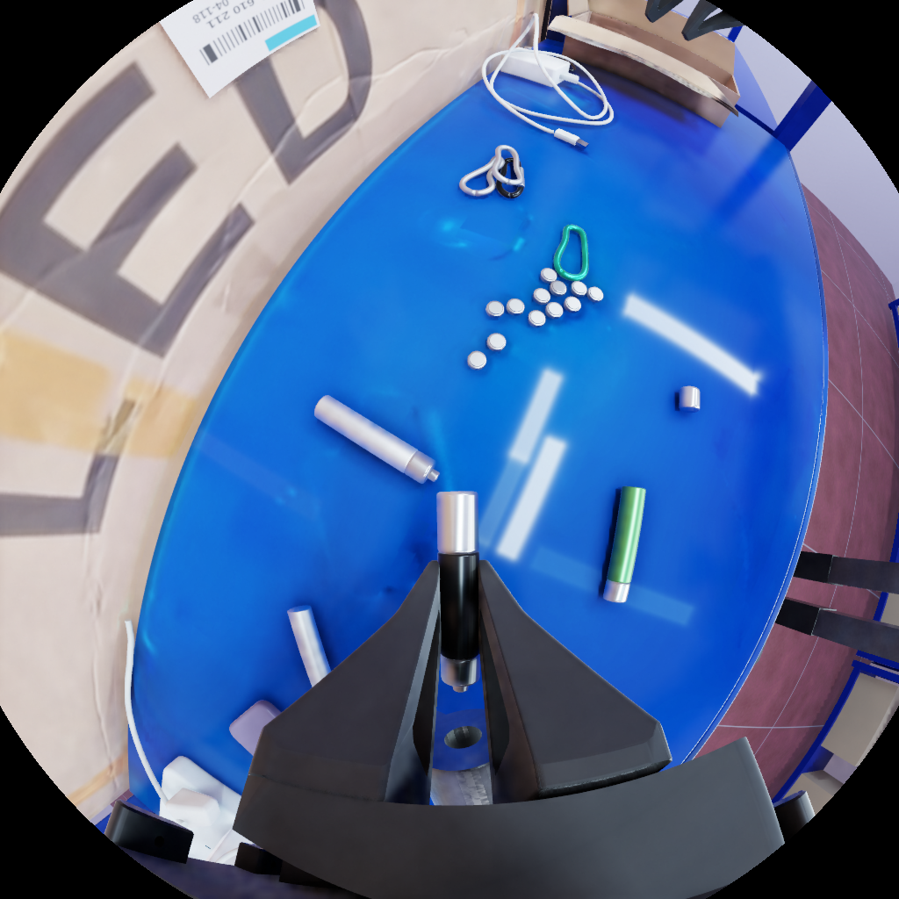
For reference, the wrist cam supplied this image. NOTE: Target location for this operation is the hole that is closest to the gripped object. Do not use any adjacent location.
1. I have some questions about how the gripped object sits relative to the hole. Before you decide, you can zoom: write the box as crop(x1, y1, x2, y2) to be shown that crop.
crop(350, 540, 590, 780)
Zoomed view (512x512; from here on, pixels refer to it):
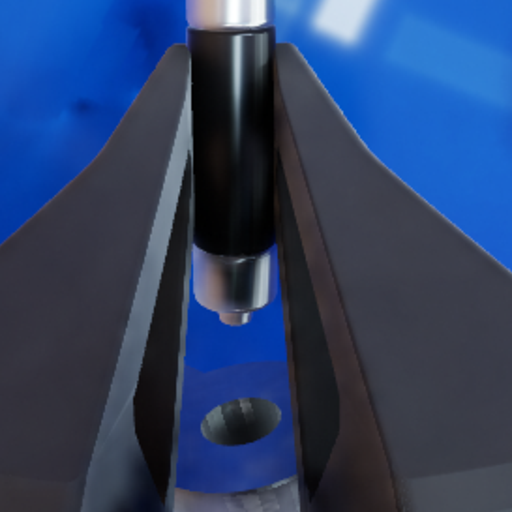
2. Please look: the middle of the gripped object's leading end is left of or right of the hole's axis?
right
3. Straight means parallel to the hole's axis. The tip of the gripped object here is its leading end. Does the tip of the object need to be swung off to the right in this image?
Yes.
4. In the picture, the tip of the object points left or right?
left
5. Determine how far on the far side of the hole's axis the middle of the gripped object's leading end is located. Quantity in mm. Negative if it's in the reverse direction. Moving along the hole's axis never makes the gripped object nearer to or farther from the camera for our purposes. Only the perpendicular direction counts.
-2
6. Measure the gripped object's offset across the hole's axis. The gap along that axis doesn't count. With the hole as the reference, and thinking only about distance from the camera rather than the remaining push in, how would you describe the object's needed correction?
Further from the camera
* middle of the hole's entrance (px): (240, 420)
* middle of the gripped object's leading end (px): (235, 319)
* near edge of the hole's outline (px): (247, 443)
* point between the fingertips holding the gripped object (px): (232, 73)
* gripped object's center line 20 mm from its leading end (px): (234, 204)
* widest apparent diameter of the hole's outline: 82 px
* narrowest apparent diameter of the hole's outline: 46 px
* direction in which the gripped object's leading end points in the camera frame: [0.02, 0.99, -0.14]
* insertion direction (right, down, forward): [0.22, 0.97, -0.13]
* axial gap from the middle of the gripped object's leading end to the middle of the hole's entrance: 22 mm
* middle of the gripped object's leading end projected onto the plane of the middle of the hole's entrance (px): (265, 422)
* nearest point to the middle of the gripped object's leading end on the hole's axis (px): (210, 318)
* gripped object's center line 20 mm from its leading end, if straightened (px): (206, 208)
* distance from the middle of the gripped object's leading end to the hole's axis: 4 mm
